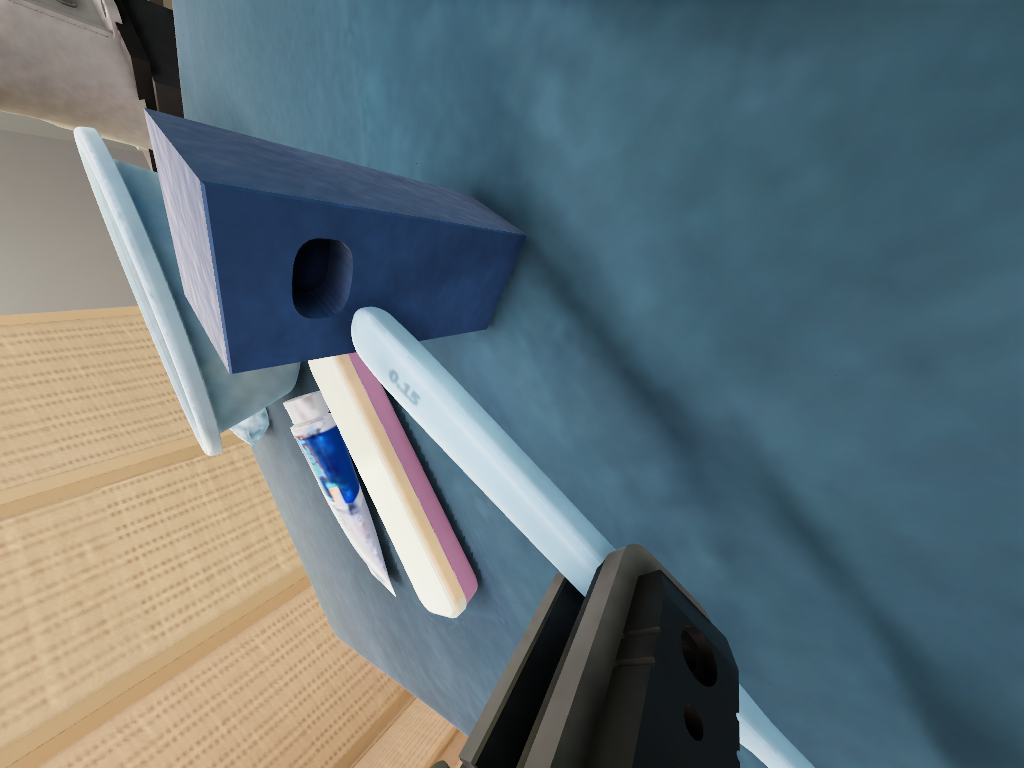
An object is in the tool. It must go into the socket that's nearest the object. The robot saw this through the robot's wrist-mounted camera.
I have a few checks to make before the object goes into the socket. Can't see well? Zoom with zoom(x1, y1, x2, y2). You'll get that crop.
zoom(200, 130, 490, 420)
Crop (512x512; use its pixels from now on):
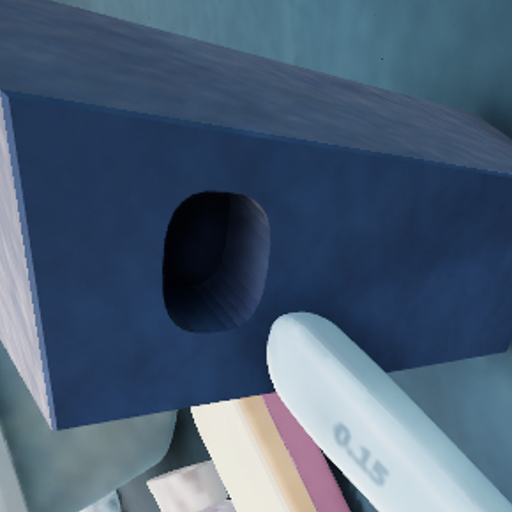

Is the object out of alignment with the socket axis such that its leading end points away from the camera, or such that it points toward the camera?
toward

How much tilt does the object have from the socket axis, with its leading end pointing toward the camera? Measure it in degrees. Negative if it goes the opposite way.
+13

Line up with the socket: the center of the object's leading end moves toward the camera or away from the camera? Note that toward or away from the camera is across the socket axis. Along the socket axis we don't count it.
toward

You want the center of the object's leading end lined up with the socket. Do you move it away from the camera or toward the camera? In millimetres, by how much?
toward, 9.0 mm

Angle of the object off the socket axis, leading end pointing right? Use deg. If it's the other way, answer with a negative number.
-1

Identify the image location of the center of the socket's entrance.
(218, 267)

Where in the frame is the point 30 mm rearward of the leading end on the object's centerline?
(418, 482)

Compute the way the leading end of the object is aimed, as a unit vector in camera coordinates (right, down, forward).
[-0.69, -0.71, 0.14]

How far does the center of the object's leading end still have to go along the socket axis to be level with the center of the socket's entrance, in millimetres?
4.3 mm

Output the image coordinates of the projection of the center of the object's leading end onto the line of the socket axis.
(234, 286)

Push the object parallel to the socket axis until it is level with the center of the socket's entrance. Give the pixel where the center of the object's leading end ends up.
(261, 309)
